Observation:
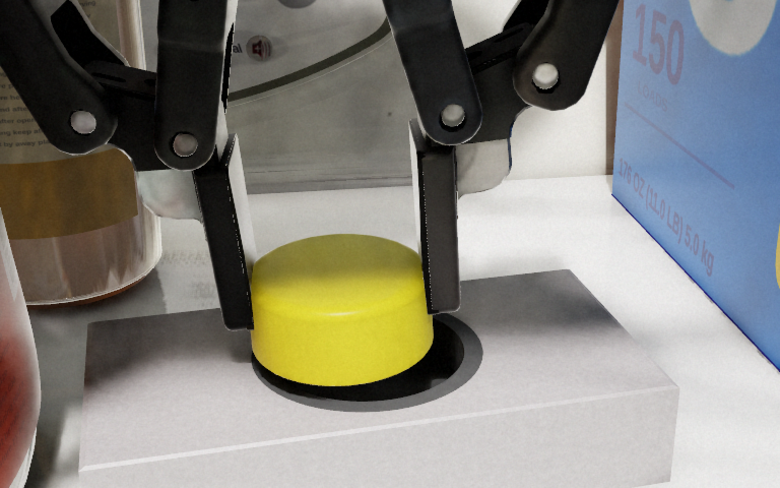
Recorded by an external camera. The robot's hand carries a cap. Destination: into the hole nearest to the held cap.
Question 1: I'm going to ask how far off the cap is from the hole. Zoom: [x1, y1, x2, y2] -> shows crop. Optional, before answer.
[100, 58, 530, 488]
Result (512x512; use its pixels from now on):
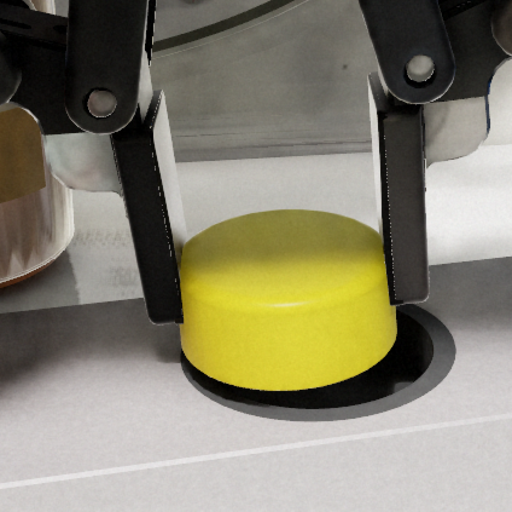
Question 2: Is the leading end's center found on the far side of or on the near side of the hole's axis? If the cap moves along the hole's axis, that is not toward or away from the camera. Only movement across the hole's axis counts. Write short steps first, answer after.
Leading end at [289, 332], hole at [318, 348]
Gap along the axis ≈ 5.4 mm
Pushed straight in, it lands at [290, 358]
Its miss has a component of 9.7 px to the near side
Scale that way ≈ 2.6 px/mm
Offset = 9.7 / 2.6 = 3.7 mm
Answer: near side
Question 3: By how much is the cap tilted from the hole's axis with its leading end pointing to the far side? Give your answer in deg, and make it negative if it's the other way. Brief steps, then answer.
If it were straight, the cap would be seen about 62° from end-on
It's seen about 60° from end-on
Its rear end leans 62 - 60 = 2° to the near side, so its leading end points to the far side
Answer: 2
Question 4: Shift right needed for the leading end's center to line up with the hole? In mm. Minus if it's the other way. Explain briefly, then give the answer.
Leading end at [289, 332], hole at [318, 348]
Gap along the axis ≈ 5.4 mm
Pushed straight in, it lands at [290, 358]
Its miss has a component of 28.4 px left
Scale that way ≈ 5.33 px/mm
Offset = 28.4 / 5.33 = 5.3 mm
Answer: 5.3
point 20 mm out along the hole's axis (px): [315, 251]
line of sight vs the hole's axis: 61 degrees
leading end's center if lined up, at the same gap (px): [317, 322]
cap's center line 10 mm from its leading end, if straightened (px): [287, 284]
